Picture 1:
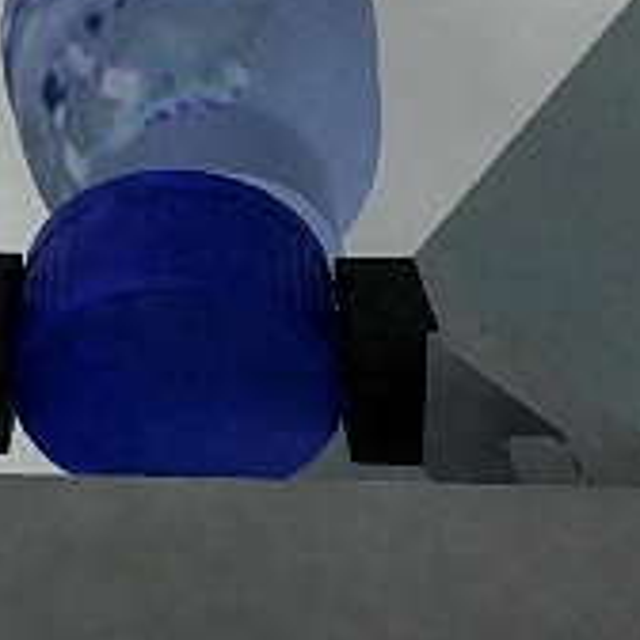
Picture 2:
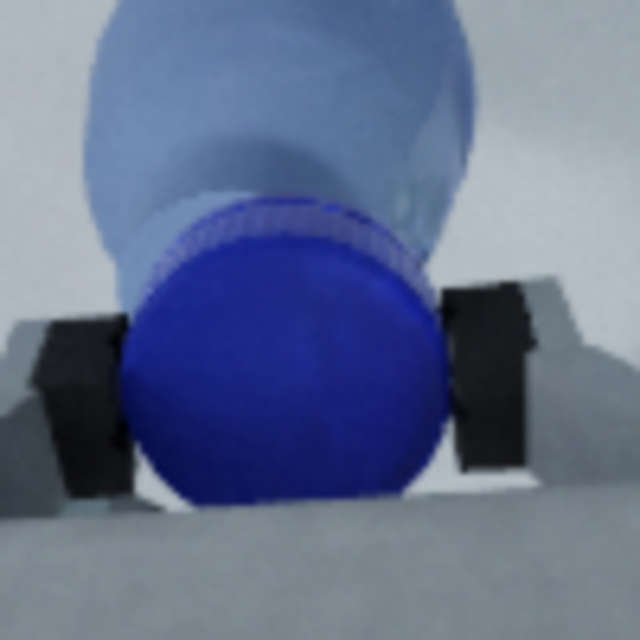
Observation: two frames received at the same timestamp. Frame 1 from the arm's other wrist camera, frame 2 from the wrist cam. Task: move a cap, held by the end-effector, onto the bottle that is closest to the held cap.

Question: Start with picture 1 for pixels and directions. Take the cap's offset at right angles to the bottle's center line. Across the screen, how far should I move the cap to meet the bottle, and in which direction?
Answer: 6 mm to the right
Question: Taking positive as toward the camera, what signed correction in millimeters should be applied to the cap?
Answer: -3 mm
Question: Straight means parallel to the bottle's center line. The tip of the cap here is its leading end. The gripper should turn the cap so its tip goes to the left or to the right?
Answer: So the tip goes to the left.
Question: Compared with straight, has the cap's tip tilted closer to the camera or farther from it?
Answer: Closer to the camera.
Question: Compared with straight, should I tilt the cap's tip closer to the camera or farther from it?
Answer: Farther from the camera.
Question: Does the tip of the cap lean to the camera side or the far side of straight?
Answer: It leans to the camera side, by 10°.
